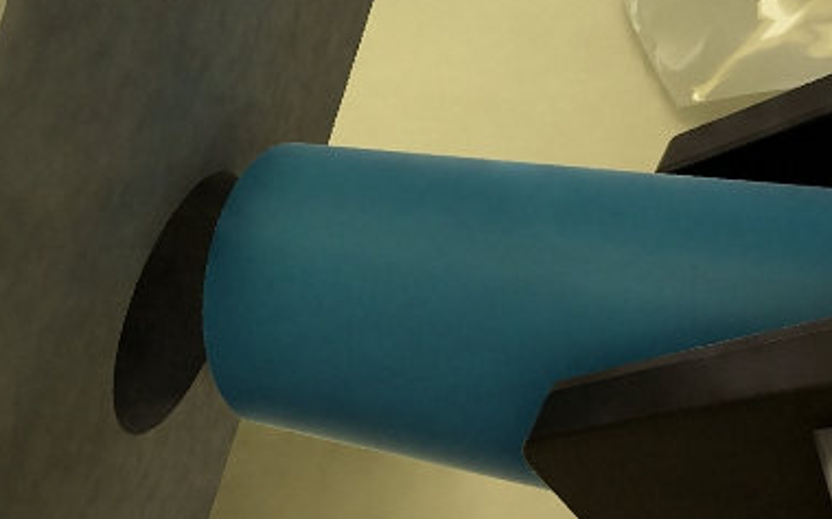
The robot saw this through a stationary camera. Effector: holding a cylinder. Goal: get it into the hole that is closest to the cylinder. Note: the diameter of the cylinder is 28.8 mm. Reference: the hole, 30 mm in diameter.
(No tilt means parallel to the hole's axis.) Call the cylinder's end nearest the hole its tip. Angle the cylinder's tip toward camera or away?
toward
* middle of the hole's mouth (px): (184, 303)
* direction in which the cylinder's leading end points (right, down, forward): [-0.80, -0.08, 0.59]
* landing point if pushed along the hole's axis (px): (192, 251)
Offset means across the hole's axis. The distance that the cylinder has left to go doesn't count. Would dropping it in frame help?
Yes
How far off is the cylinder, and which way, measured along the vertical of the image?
5.5 mm toward the top
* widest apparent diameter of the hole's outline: 281 px
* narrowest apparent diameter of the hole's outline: 95 px
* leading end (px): (276, 282)
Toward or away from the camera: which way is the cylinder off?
Toward the camera
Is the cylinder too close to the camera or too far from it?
Too close
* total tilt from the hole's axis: 17°
